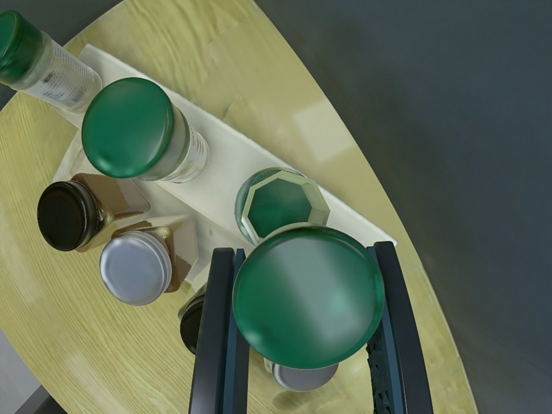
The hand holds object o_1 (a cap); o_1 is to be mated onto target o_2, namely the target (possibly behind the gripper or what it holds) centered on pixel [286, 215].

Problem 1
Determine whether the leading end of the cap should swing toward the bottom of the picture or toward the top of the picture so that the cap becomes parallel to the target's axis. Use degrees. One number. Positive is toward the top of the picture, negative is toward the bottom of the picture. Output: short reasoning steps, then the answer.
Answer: Leading end at (304, 279)
20 mm back along its center line: (309, 301)
If it were straight, that would be at (321, 305)
The difference has a component of 4.6 px toward the top of the picture
At about 3.94 px/mm, that's 4.6 / 3.94 = 1.2 mm
Its rear end leans asin(1.2 / 20) = 3° that way, so its leading end points toward the bottom of the picture
Answer: 3
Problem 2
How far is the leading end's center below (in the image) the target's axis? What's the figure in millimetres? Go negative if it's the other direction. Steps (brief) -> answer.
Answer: Leading end at (304, 279), target at (286, 215)
Gap along the axis ≈ 10.1 mm
Pushed straight on, it lands at (298, 270)
Its miss has a component of 55.0 px toward the bottom of the picture
Scale that way ≈ 3.02 px/mm
Offset = 55.0 / 3.02 = 18.2 mm
Answer: 18.2
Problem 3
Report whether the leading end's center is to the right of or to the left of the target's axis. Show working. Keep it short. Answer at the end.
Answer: Leading end at (304, 279), target at (286, 215)
Gap along the axis ≈ 10.1 mm
Pushed straight on, it lands at (298, 270)
Its miss has a component of 12.0 px to the right
Scale that way ≈ 3.05 px/mm
Offset = 12.0 / 3.05 = 3.9 mm
Answer: right
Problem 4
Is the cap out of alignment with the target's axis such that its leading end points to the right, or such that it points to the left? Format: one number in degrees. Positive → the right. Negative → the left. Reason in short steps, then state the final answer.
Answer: Leading end at (304, 279)
20 mm back along its center line: (309, 301)
If it were straight, that would be at (321, 305)
The difference has a component of 11.9 px to the left
At about 4.23 px/mm, that's 11.9 / 4.23 = 2.8 mm
Its rear end leans asin(2.8 / 20) = 8° that way, so its leading end points to the right
Answer: 8
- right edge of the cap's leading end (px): (360, 278)
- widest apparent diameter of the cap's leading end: 114 px
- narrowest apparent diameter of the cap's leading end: 108 px
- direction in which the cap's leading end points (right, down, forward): [0.04, 0.00, 1.00]
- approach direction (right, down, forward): [-0.10, -0.06, 0.99]
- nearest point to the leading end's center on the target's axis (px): (291, 219)
